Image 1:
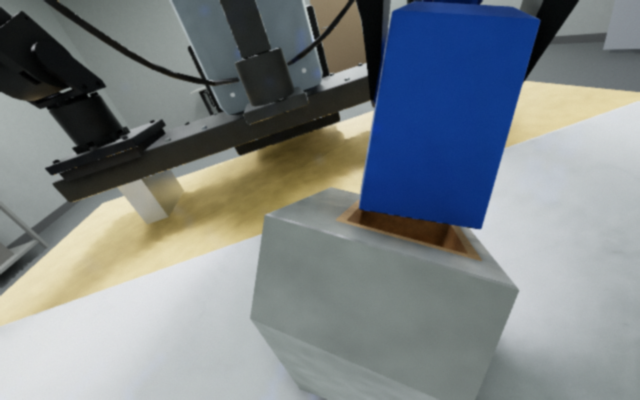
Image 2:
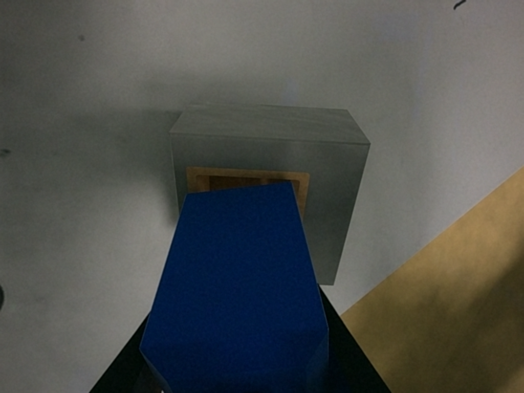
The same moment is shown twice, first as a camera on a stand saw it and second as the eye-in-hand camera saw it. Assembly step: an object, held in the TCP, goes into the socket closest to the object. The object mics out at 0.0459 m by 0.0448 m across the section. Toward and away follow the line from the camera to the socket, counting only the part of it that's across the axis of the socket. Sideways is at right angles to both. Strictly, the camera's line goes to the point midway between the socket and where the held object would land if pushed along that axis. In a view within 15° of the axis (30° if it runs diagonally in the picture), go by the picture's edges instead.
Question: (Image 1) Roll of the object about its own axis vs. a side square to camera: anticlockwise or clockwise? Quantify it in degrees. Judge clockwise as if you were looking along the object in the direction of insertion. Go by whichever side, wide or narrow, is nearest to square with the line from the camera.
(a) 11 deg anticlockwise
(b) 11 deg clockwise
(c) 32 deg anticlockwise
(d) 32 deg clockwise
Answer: a
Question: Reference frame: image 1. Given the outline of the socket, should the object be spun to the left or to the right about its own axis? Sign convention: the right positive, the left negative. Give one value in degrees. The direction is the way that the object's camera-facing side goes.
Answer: -9
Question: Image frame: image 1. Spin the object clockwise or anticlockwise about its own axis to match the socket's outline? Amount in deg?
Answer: clockwise, 9 deg
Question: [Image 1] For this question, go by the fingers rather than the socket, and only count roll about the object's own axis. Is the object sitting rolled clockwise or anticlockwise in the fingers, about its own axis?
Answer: anticlockwise
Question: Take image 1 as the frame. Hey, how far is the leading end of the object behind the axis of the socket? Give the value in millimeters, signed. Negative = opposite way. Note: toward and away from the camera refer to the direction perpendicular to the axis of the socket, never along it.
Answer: -0.1
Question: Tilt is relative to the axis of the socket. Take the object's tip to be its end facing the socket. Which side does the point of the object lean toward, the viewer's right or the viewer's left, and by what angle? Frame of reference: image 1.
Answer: The viewer's right, 3°
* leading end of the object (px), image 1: (409,206)
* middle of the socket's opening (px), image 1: (404,222)
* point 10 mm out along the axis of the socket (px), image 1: (410,202)
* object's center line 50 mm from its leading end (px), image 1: (433,92)
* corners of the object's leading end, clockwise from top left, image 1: (360,190), (446,204), (482,230), (358,209)
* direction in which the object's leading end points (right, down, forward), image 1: [-0.13, 0.97, 0.22]
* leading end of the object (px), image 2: (245,228)
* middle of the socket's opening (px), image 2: (246,218)
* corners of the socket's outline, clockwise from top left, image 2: (195,174), (300,180), (289,255), (200,250)
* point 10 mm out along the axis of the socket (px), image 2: (245,231)
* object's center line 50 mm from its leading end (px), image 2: (245,323)
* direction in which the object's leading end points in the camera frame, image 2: [-0.04, -0.54, 0.84]
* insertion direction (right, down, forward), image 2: [0.01, -0.54, 0.84]
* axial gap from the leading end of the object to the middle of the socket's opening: 7.9 mm
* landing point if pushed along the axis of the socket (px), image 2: (246,218)
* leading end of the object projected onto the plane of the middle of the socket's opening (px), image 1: (404,222)
